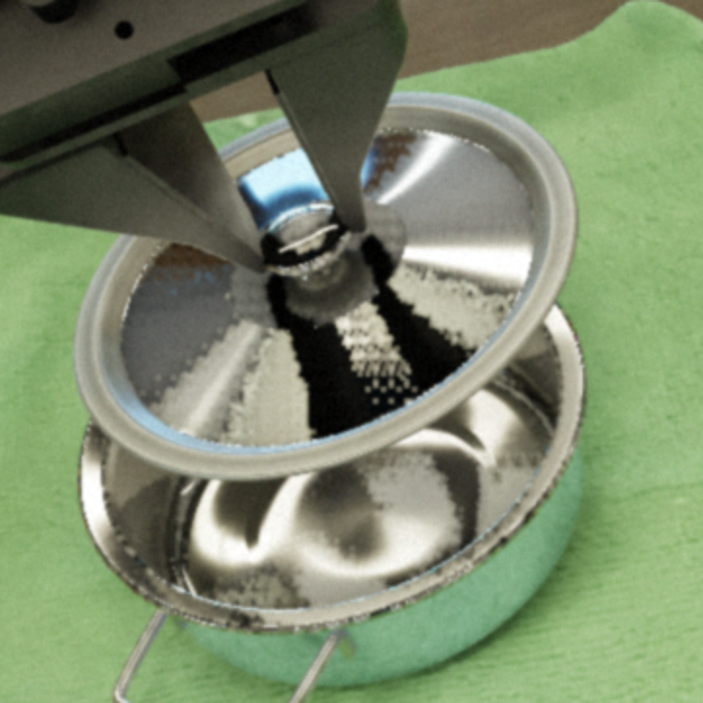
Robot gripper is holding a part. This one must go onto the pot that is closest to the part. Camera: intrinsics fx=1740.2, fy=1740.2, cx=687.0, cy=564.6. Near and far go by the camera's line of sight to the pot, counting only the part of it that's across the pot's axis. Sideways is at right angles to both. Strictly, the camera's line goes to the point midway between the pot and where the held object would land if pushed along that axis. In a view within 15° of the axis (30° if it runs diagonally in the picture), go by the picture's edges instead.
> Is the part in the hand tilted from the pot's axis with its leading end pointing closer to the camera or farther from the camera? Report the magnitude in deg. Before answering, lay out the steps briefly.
If it were straight, the part would be seen about 49° from end-on
It's seen about 52° from end-on
Its rear end leans 52 - 49 = 3° farther from the camera, so its leading end points closer to the camera
=> closer, 3°
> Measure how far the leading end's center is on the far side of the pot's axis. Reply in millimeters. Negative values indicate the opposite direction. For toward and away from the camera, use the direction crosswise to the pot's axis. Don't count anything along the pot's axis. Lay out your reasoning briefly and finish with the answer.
Leading end at (326, 279), pot at (330, 414)
Gap along the axis ≈ 21.8 mm
Pushed straight on, it lands at (359, 359)
Its miss has a component of 40.2 px farther from the camera
Scale that way ≈ 3.64 px/mm
Offset = 40.2 / 3.64 = 11.0 mm
=> +11.0
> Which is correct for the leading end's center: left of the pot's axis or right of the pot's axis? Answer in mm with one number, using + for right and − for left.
+9.4
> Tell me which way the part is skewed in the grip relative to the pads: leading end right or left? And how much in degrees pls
0°
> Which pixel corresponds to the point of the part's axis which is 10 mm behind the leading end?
(305, 240)
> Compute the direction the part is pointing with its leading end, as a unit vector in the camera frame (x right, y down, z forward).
[0.22, 0.58, 0.78]
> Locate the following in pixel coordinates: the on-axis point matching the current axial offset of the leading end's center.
(294, 335)
